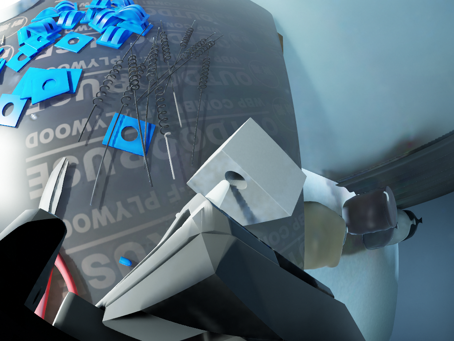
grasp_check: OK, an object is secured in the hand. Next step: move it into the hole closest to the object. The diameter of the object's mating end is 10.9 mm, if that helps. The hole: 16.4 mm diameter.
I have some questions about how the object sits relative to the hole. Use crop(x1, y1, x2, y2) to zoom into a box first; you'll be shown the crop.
crop(160, 130, 260, 230)
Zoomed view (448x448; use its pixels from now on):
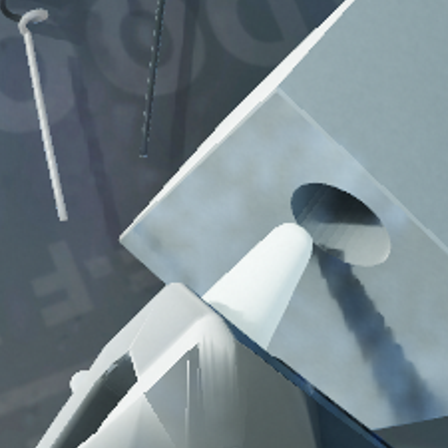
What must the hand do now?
Shift the object 4.1 mm right and 3.9 mm toward the camera. Then guide it straight in.
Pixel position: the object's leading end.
(299,232)
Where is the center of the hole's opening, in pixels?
(339,225)
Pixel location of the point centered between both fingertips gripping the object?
(198,355)
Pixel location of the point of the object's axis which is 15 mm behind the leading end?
(244,307)
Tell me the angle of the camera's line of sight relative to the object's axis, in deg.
59°
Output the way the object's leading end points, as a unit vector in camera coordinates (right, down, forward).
[0.50, -0.66, 0.56]
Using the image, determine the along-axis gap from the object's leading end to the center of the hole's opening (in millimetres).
2.5 mm
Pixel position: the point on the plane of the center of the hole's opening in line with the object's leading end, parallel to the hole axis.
(308,220)
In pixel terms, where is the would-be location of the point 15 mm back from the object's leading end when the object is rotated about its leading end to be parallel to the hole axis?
(243,307)
